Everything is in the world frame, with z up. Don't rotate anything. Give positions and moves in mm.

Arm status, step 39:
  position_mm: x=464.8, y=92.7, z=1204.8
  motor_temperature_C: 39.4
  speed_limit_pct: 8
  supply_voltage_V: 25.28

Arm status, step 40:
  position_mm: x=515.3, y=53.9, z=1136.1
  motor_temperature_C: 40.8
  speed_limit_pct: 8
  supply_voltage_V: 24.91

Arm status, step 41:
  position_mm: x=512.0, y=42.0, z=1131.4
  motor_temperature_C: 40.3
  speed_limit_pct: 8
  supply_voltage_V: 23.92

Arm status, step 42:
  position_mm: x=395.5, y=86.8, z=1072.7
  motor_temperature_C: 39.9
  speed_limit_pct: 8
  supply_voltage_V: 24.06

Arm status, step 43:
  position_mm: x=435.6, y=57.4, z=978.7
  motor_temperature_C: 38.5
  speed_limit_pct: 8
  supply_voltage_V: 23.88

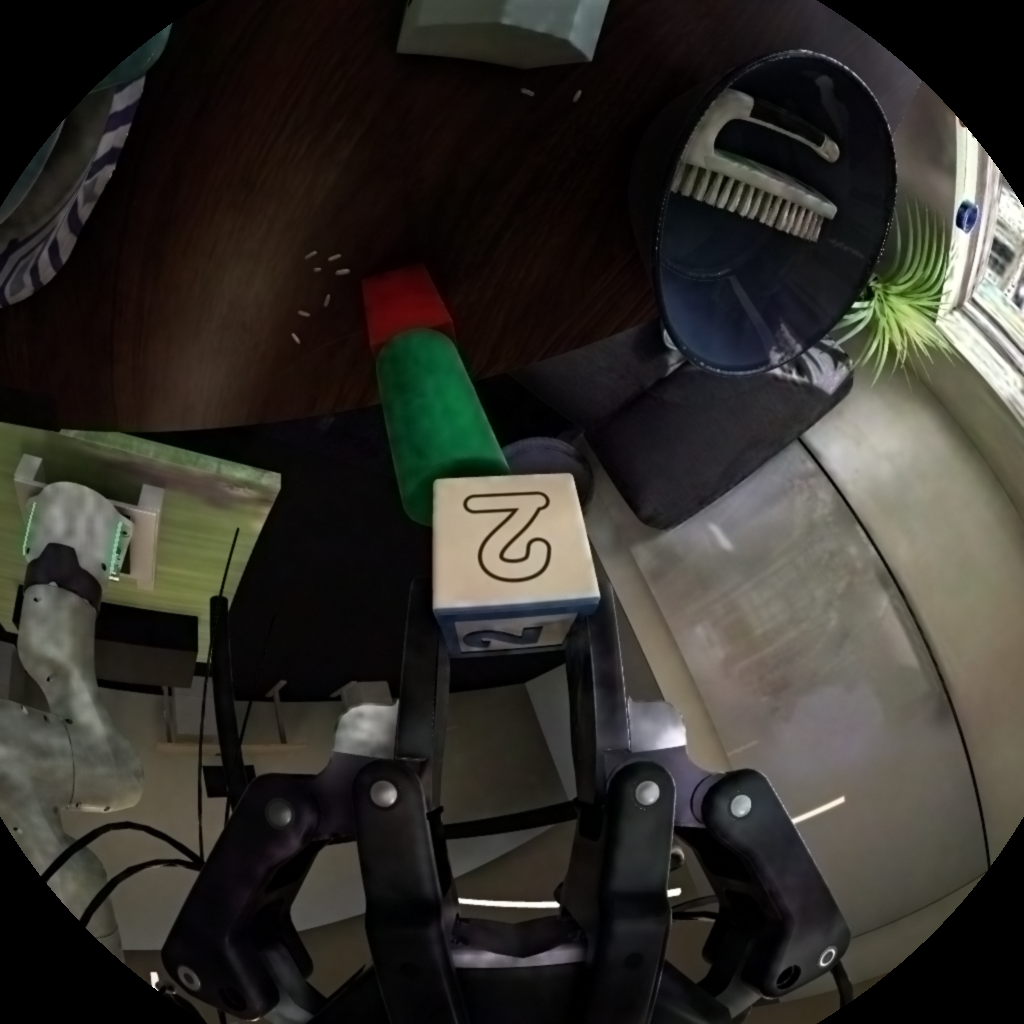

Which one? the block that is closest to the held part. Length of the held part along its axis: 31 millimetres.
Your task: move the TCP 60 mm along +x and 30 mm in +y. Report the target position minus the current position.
x=60.0, y=30.0, z=0.0

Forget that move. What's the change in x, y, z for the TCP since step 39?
x=-29.2, y=-35.3, z=-226.1

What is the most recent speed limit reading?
8%
